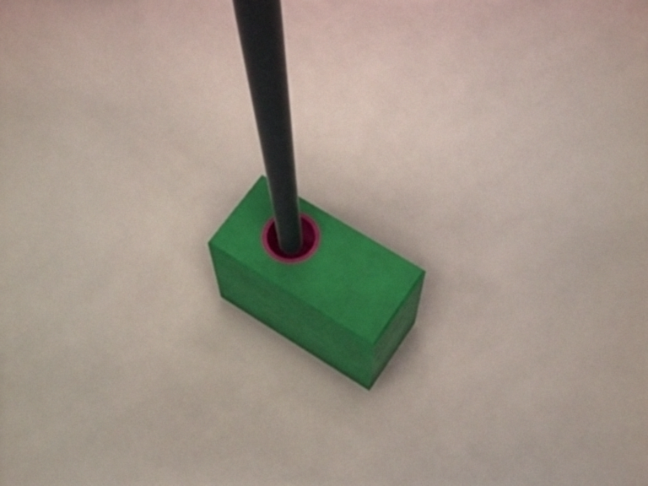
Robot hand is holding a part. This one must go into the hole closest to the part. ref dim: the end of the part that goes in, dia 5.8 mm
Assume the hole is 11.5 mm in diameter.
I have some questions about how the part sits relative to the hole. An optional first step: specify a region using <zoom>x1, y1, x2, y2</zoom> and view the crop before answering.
<zoom>230, 200, 350, 320</zoom>
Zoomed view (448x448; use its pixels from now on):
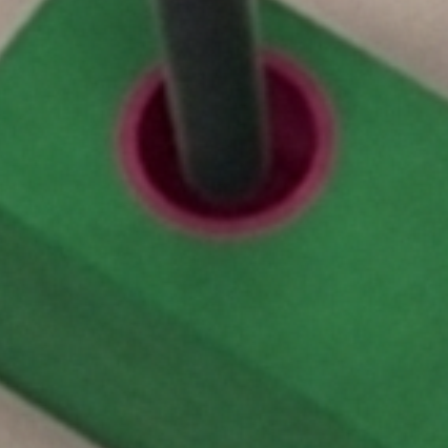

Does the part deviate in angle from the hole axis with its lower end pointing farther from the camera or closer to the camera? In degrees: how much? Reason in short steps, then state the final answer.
Lower end at (227, 171)
10 mm back along its center line: (215, 87)
If it were straight, that would be at (222, 99)
The difference has a component of 12.2 px farther from the camera
At about 14.82 px/mm, that's 12.2 / 14.82 = 0.8 mm
Its back end leans asin(0.8 / 10) = 5° that way, so its lower end points closer to the camera
So: closer, 5°

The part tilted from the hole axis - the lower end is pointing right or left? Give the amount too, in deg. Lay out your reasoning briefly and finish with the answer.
Lower end at (227, 171)
10 mm back along its center line: (215, 87)
If it were straight, that would be at (222, 99)
The difference has a component of 5.6 px left
At about 16.64 px/mm, that's 5.6 / 16.64 = 0.3 mm
Its back end leans asin(0.3 / 10) = 2° that way, so its lower end points right
So: right, 2°

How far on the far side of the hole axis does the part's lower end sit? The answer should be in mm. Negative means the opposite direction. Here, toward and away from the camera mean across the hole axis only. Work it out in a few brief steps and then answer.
Lower end at (227, 171), hole at (226, 137)
Gap along the axis ≈ 1.1 mm
Pushed straight in, it lands at (228, 179)
Its miss has a component of 42.0 px closer to the camera
Scale that way ≈ 14.28 px/mm
Offset = 42.0 / 14.28 = 2.9 mm
So: -2.9
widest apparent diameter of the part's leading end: 86 px
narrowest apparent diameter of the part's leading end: 74 px
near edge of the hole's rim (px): (232, 220)
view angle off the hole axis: 26°
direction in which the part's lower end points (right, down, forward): [0.04, 0.51, 0.86]
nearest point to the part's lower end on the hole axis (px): (226, 129)
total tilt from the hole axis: 5°
